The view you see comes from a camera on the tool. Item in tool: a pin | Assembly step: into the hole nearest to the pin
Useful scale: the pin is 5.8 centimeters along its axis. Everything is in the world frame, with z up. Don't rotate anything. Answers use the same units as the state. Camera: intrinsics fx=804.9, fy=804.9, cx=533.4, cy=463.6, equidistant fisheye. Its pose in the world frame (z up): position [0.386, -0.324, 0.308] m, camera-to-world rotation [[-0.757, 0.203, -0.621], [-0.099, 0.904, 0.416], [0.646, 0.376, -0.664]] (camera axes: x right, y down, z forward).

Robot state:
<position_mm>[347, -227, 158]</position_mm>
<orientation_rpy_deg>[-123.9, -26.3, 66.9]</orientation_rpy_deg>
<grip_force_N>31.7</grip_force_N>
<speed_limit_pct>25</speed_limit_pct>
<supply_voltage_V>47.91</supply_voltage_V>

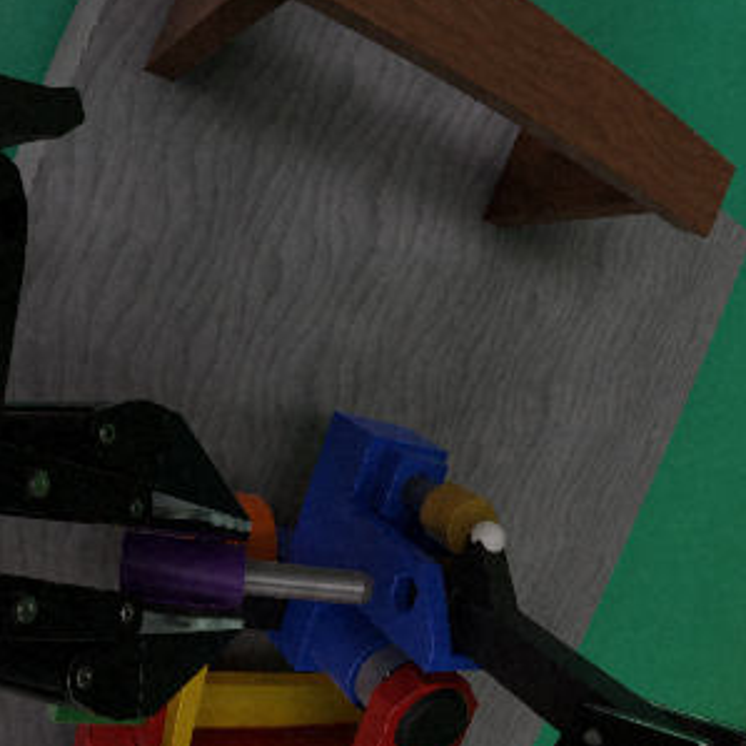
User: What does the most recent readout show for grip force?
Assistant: 31.7 N
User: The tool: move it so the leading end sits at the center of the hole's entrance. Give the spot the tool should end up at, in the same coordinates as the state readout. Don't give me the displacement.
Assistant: [342, -228, 165]
